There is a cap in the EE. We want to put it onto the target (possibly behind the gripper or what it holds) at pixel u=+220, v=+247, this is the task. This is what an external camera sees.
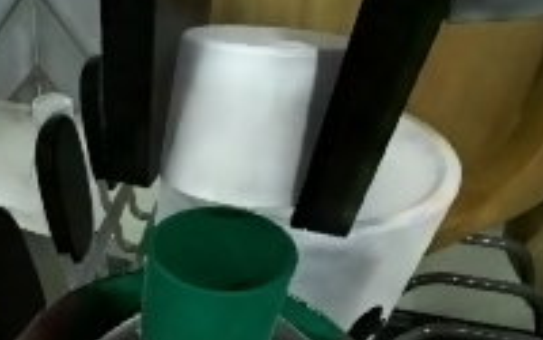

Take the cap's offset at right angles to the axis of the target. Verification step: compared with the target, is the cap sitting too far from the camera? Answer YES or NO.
YES
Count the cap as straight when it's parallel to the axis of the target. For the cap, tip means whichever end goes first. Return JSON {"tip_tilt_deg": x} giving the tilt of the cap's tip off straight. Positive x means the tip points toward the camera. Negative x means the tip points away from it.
{"tip_tilt_deg": 12.7}
